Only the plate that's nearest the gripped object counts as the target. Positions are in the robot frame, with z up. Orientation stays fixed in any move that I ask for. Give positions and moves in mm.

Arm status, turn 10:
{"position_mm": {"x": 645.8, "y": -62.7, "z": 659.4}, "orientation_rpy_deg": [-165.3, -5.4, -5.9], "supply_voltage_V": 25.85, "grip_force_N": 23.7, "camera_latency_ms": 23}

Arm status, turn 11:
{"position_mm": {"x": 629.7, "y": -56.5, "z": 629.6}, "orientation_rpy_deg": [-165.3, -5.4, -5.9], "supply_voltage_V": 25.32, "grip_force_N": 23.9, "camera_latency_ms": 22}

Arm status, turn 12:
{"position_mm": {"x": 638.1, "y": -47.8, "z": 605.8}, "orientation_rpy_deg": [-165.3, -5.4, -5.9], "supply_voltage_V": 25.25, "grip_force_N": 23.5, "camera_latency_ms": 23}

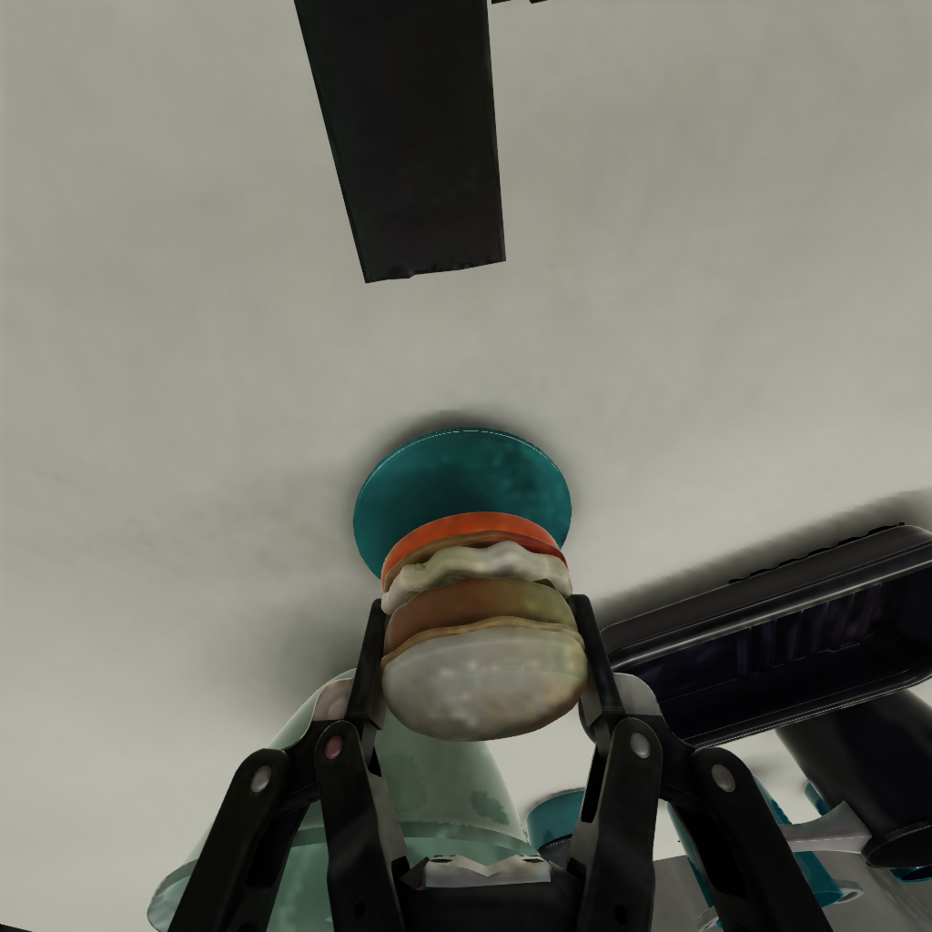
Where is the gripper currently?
{"x": 638.1, "y": -47.8, "z": 605.8}

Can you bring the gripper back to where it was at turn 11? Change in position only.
{"x": -8.4, "y": -8.7, "z": 23.8}

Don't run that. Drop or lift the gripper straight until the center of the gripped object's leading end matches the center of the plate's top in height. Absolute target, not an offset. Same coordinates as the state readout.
{"x": 638.1, "y": -47.8, "z": 594.3}

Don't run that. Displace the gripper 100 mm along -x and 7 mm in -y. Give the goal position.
{"x": 538.1, "y": -54.8, "z": 605.8}
